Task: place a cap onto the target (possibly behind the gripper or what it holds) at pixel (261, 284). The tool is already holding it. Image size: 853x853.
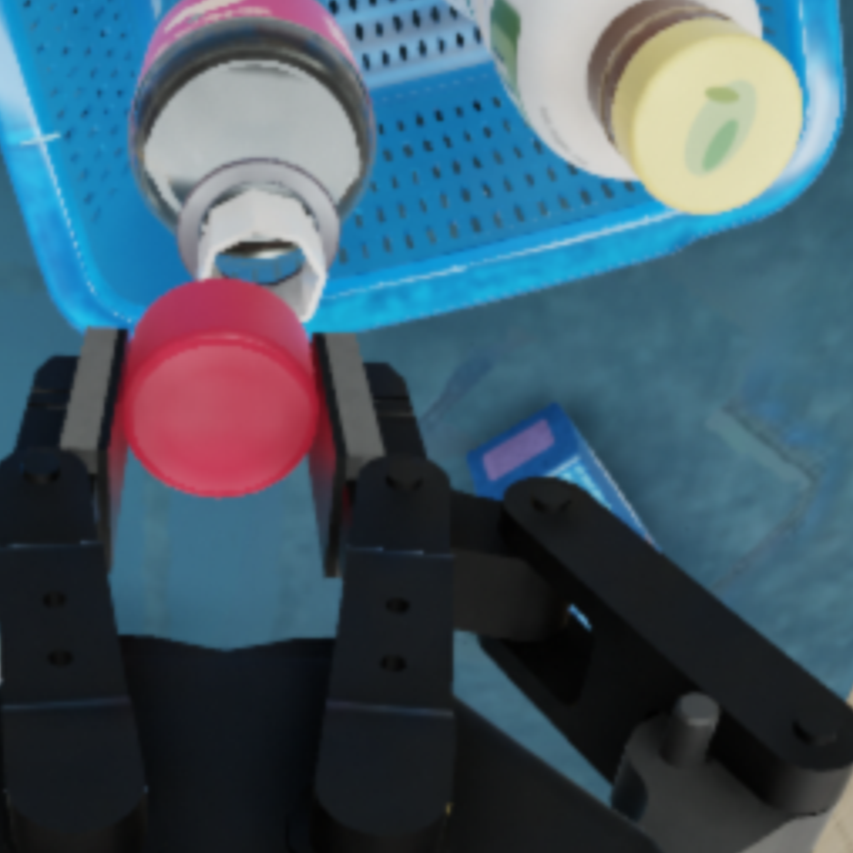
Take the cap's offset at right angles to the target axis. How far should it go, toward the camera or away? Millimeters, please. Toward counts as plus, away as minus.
-3.1 mm

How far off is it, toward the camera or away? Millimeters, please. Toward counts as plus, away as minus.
+3.1 mm

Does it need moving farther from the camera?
Yes.

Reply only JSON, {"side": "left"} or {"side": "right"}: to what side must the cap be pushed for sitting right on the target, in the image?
{"side": "right"}

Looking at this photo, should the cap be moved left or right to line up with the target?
It should be moved right.

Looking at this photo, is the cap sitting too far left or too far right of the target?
It's sitting too far left.

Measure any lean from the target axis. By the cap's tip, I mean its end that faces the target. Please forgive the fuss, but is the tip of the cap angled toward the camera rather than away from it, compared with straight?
No

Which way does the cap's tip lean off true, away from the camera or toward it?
Away
